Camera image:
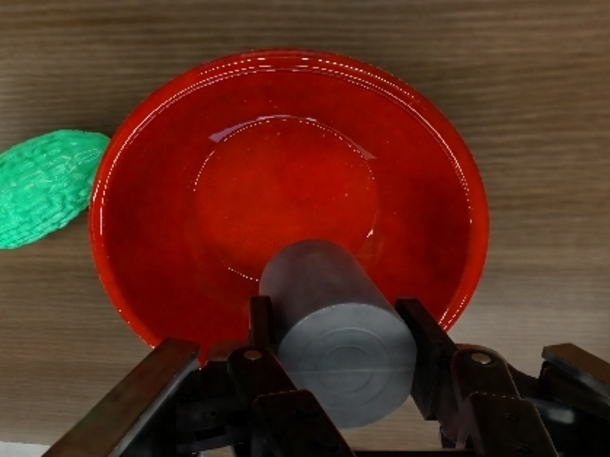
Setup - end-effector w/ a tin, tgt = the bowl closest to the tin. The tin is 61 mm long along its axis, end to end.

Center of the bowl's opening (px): (276, 261)
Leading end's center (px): (311, 289)
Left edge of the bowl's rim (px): (102, 252)
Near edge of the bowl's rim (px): (282, 68)
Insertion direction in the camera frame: [0.15, -0.54, 0.83]
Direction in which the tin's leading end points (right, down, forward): [0.00, -0.36, 0.93]
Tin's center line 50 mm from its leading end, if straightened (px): (311, 377)
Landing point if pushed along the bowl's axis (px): (311, 279)
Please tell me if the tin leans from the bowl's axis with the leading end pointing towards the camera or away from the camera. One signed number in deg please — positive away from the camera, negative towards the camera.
+12
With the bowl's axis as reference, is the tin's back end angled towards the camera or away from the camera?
Towards
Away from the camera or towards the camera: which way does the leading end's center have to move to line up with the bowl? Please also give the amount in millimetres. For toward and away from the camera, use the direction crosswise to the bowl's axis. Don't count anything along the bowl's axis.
Towards, 8 mm
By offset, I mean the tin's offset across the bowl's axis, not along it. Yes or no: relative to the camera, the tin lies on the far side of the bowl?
Yes
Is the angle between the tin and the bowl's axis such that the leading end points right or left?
Left
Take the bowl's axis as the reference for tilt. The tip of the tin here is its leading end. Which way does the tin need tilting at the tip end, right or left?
Right
